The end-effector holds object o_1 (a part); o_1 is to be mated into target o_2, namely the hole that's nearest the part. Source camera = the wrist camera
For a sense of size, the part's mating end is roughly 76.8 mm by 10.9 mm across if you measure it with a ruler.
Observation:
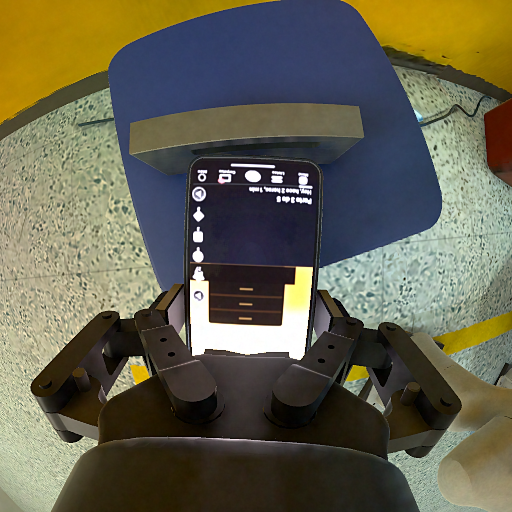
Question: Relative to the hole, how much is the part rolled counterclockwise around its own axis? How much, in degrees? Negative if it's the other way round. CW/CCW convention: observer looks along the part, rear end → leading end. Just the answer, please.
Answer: 0
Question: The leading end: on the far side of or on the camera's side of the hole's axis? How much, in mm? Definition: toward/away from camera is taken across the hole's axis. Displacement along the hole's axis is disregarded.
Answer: camera's side, 5.6 mm
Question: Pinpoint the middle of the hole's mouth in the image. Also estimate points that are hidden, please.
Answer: (255, 146)
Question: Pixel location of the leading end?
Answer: (256, 156)
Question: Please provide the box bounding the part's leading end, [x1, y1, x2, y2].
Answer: [198, 153, 314, 161]
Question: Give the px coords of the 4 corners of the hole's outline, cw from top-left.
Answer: (189, 150), (322, 141), (317, 147), (193, 155)
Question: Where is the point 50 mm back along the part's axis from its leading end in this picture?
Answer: (252, 243)
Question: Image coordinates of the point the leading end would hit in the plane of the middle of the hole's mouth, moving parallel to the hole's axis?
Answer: (255, 143)
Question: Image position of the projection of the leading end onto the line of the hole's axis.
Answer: (256, 158)
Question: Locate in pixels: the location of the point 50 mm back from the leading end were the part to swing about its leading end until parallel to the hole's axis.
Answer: (262, 243)
